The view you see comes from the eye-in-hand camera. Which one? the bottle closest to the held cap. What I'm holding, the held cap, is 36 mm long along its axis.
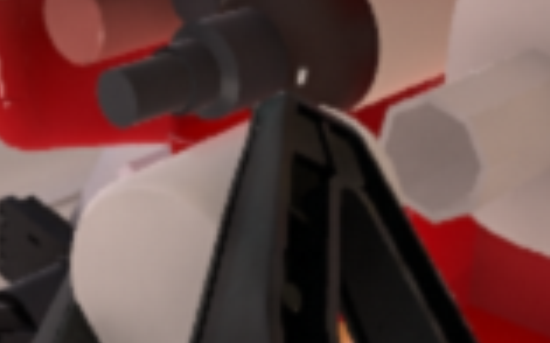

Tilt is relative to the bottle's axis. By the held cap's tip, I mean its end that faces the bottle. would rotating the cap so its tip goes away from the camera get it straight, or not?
no
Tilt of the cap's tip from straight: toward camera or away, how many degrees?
Away, 13°
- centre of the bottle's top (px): (430, 158)
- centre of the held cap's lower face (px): (313, 199)
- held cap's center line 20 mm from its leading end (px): (236, 246)
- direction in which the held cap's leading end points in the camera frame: [0.45, -0.30, 0.84]
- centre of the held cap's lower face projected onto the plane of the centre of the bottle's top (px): (431, 141)
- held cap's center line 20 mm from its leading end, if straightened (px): (207, 250)
